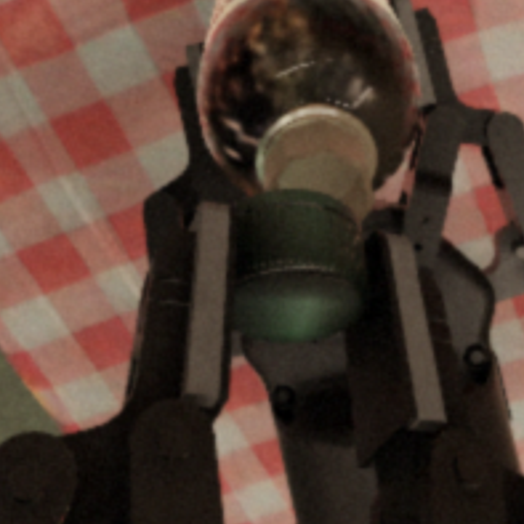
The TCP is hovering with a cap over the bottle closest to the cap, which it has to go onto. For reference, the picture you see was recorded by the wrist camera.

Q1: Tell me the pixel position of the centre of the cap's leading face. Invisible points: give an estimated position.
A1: (289, 232)

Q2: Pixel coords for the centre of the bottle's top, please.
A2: (320, 196)

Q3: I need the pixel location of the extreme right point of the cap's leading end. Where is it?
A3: (360, 228)

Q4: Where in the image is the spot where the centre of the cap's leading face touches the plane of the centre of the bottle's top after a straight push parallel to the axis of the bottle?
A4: (288, 210)

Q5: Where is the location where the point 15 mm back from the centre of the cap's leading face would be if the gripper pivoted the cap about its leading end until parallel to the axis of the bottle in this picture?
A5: (290, 279)

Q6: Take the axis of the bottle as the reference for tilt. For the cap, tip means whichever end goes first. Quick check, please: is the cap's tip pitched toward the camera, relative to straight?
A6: Yes

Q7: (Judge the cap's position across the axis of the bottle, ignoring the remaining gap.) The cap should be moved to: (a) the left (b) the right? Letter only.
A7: b

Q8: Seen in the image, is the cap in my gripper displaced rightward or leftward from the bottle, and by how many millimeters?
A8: Leftward, 7 mm

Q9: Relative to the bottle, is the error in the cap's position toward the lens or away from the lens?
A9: Away from the lens

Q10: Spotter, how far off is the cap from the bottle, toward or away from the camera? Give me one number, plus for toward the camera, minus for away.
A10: -3 mm

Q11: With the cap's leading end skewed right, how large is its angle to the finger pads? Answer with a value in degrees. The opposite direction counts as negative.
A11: 0
